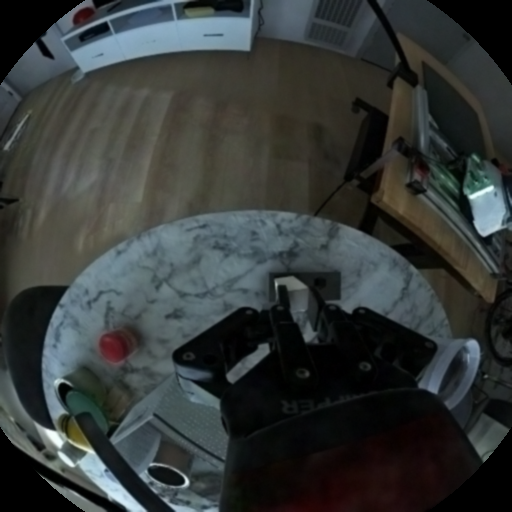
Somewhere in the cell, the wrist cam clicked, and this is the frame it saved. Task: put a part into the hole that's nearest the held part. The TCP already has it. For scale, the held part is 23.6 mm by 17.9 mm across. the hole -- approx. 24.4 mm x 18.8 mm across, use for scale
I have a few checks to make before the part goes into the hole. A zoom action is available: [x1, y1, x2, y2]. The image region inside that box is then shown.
[240, 240, 340, 340]
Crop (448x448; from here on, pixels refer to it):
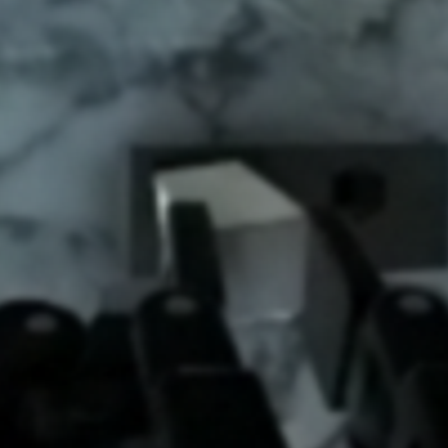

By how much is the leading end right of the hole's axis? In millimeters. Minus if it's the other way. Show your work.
Leading end at (200, 198), hole at (196, 196)
Gap along the axis ≈ 6.0 mm
Pushed straight in, it lands at (196, 197)
Its miss has a component of 0.3 px left
Scale that way ≈ 3.52 px/mm
Offset = 0.3 / 3.52 = 0.1 mm
Final answer: -0.1

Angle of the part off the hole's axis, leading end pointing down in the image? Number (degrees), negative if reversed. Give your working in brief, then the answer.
Leading end at (200, 198)
50 mm back along its center line: (223, 230)
If it were straight, that would be at (246, 211)
The difference has a component of 17.9 px down in the image
At about 4.51 px/mm, that's 17.9 / 4.51 = 4.0 mm
Its back end leans asin(4.0 / 50) = 5° that way, so its leading end points up in the image
Final answer: -5

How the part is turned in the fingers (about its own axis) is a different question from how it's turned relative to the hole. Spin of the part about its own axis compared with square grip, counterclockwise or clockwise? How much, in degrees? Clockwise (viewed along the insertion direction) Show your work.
Across its leading end, its midline runs from (157, 204) to (243, 193)
Square in the fingers, that would run from (157, 197) to (243, 199)
So it's rolled about 9° counterclockwise
Final answer: counterclockwise, 9°

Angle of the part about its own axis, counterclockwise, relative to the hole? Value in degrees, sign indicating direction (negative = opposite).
7

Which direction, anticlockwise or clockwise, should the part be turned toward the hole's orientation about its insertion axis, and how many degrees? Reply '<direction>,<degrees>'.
clockwise,7

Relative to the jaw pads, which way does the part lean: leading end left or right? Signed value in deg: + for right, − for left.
1

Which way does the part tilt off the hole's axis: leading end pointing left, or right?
right

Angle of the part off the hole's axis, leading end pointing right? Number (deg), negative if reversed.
6

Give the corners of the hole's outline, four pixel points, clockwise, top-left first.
(153, 162), (239, 162), (238, 228), (153, 230)

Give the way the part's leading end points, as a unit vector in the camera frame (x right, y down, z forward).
[0.04, -0.01, 1.00]
